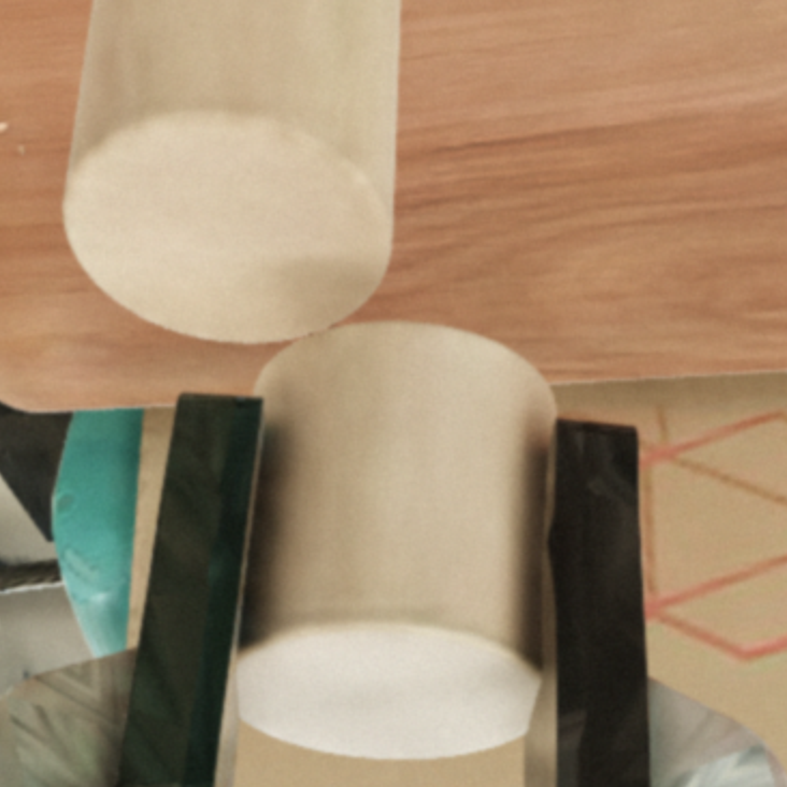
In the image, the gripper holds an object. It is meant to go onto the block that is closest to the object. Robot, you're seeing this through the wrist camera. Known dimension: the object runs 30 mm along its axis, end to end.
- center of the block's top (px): (227, 238)
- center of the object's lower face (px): (404, 405)
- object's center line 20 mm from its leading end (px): (392, 594)
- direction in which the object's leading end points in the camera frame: [0.04, -0.83, 0.56]
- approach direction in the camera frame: [0.03, -0.77, 0.63]
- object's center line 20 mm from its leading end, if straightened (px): (393, 583)
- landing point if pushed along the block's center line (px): (410, 314)
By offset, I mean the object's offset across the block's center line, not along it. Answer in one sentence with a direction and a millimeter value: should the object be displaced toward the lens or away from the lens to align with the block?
It should be displaced 8 mm toward the lens.
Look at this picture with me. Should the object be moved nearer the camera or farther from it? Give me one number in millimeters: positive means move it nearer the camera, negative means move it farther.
+8 mm
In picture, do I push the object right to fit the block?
No
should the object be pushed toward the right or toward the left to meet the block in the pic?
toward the left
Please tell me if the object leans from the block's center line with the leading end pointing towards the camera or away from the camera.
towards
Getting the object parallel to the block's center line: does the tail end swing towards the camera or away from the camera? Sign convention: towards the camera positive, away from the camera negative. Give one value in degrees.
+5.3
